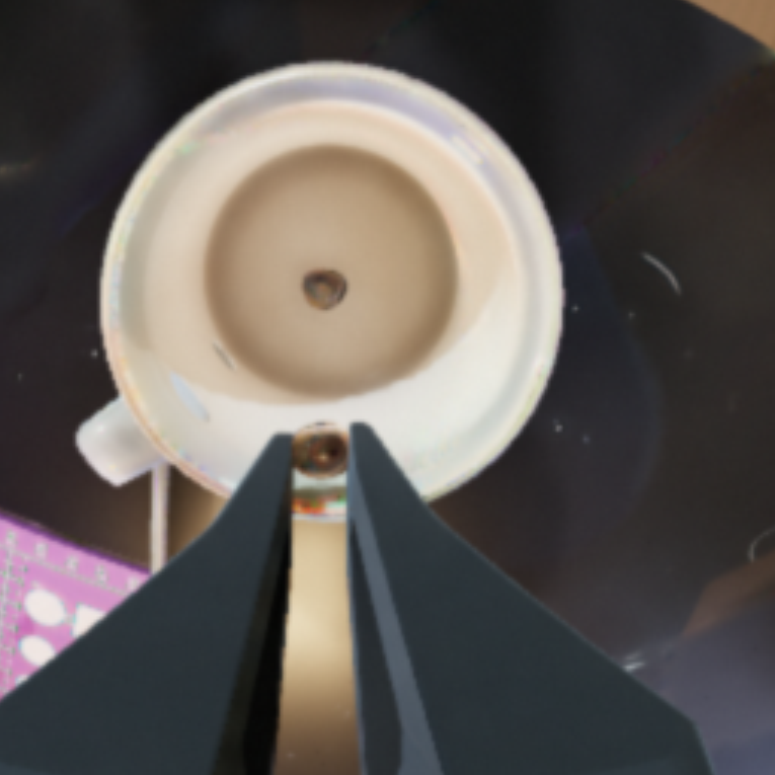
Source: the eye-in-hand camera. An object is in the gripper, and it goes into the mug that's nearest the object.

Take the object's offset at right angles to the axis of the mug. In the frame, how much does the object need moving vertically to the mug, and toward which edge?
23.0 mm, toward the top edge
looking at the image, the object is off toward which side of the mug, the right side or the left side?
the left side
